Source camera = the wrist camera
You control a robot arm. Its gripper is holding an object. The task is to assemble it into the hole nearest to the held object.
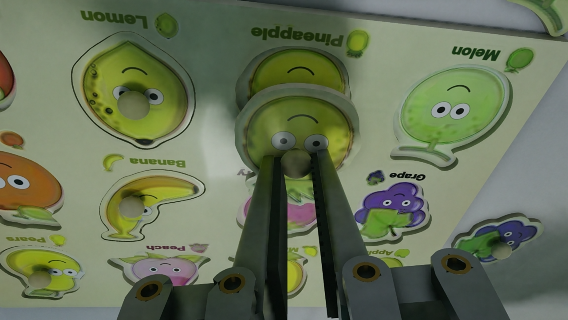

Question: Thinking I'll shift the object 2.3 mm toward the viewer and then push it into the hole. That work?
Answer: Not yet. Swing the object's back end 3° to the right, pivoting on its leading end. Then make that move, and push it straight in.

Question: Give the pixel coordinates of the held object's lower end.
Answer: (296,149)

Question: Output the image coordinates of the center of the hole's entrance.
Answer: (291,113)

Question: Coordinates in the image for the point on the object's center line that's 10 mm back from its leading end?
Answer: (297,166)

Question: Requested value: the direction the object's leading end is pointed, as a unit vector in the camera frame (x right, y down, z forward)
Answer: [-0.01, -0.68, 0.73]

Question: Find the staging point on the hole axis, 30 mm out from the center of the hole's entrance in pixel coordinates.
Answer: (296,156)

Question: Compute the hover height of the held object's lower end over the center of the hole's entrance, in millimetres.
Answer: 23.1 mm

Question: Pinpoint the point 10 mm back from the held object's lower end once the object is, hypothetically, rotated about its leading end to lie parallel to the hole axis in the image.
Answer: (298,165)

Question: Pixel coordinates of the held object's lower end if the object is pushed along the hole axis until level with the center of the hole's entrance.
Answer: (292,117)
